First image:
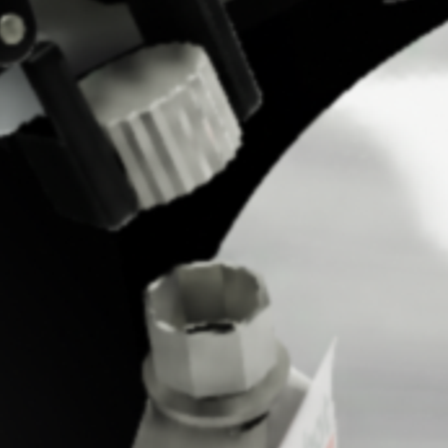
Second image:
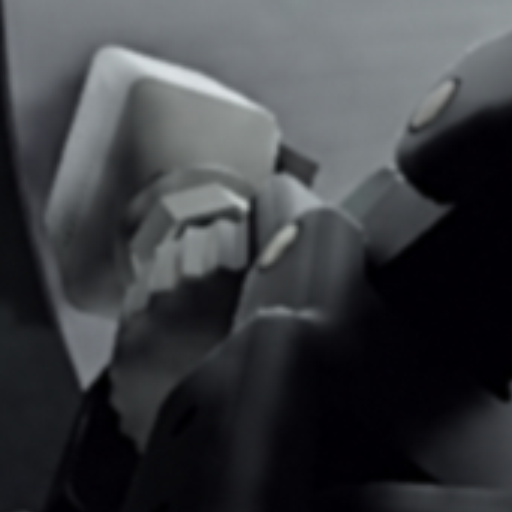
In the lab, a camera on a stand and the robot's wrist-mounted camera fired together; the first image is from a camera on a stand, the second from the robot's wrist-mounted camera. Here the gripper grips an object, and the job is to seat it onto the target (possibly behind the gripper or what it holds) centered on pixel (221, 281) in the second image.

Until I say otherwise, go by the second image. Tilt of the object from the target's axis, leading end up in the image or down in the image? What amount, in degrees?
0°

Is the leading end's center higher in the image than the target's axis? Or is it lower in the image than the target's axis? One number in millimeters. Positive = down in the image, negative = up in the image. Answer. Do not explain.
-4

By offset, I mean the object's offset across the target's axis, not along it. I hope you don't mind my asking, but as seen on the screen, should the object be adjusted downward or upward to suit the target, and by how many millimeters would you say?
Downward, 4 mm

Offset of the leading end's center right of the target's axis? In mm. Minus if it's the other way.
-5

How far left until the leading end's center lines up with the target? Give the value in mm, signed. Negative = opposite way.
-5
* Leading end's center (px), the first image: (163, 163)
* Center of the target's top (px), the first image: (205, 297)
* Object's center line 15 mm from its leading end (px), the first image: (134, 99)
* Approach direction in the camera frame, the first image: [0.19, 0.86, 0.48]
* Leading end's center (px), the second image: (237, 329)
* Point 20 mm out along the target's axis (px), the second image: (253, 324)
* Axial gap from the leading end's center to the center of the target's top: 31 mm
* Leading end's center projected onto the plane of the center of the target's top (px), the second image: (191, 262)
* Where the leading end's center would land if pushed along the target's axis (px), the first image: (182, 286)
